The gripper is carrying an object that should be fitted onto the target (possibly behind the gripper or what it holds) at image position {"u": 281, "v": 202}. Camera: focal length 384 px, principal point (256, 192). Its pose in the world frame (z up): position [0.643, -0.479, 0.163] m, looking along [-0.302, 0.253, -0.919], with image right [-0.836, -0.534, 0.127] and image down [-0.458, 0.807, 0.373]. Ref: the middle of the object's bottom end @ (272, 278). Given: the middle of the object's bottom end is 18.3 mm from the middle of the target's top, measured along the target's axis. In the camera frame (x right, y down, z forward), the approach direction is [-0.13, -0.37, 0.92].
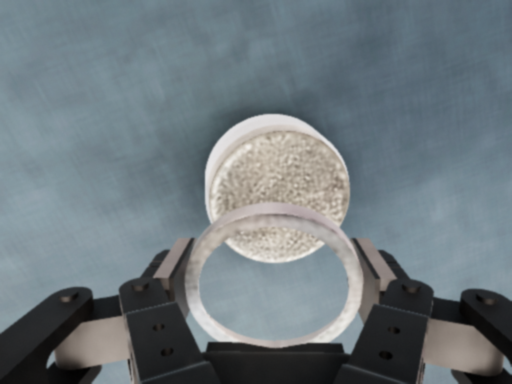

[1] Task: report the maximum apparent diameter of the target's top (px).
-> 144 px

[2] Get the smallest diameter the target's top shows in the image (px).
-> 129 px

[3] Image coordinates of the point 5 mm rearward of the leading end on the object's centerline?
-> (273, 287)

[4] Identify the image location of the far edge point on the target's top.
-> (301, 259)

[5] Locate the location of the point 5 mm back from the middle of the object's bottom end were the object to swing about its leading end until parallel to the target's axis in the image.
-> (275, 286)

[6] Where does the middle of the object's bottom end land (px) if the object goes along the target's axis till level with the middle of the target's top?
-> (265, 252)

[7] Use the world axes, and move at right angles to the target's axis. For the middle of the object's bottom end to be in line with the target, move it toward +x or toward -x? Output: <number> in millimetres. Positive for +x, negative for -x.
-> 6.6

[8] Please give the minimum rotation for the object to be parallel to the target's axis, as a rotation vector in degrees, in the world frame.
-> [7, -6, 0]

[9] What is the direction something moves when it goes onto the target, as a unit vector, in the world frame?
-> [0.00, 0.00, -1.00]

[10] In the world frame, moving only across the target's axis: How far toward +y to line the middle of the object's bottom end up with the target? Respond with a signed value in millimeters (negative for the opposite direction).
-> -21.8

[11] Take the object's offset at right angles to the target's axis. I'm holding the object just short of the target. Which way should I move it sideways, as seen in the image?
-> Right.

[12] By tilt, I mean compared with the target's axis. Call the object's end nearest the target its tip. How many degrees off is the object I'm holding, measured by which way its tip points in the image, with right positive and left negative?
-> 9°

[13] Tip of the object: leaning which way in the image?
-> Right

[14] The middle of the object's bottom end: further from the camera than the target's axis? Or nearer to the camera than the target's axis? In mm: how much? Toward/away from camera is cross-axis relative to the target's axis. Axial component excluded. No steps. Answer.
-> further, 18.8 mm
